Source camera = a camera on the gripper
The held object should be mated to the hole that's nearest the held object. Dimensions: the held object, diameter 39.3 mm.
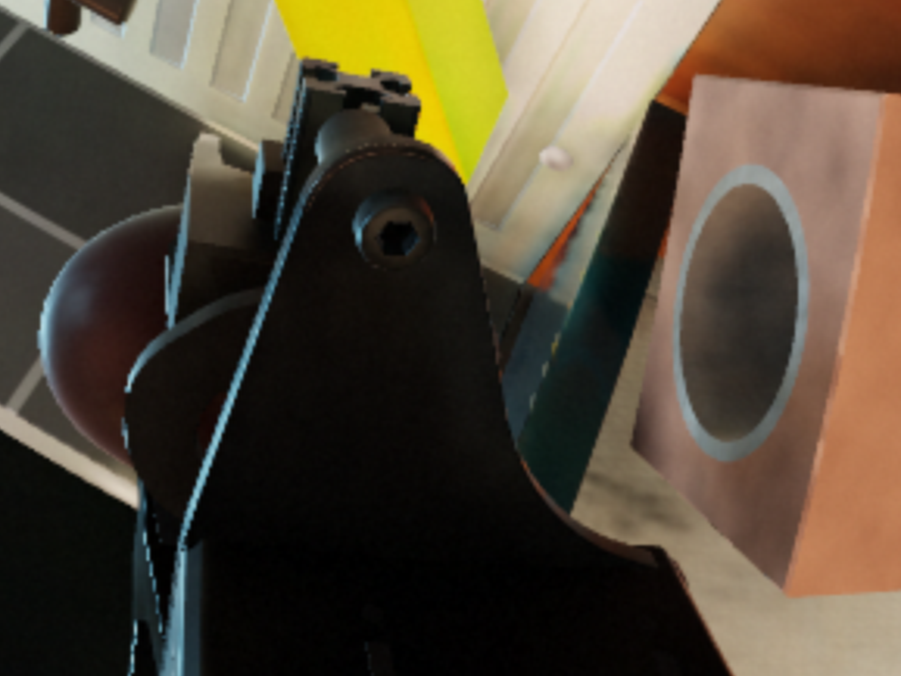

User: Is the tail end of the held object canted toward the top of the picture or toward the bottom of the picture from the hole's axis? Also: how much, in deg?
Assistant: Down, 4°
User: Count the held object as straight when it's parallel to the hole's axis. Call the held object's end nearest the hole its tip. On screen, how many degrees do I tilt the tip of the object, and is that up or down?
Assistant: 4°, down
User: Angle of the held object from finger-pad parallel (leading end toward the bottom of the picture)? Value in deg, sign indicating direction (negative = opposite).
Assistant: -5
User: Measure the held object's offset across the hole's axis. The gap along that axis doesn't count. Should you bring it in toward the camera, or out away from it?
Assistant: Out away from it
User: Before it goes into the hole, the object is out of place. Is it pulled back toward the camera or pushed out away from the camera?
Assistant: Pulled back
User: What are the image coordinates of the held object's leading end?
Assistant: [496, 356]
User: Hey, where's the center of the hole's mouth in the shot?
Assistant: [733, 312]
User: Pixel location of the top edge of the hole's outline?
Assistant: [742, 184]
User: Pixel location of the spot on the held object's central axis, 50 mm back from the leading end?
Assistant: [129, 338]
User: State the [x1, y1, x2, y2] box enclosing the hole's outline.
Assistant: [680, 183, 798, 442]
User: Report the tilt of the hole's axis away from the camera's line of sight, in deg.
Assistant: 64°
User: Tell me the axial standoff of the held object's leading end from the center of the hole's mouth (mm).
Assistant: 39.4 mm
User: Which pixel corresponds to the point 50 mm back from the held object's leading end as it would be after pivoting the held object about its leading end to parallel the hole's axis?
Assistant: [131, 311]
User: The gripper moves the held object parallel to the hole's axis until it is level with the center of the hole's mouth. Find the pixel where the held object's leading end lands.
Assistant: [751, 373]
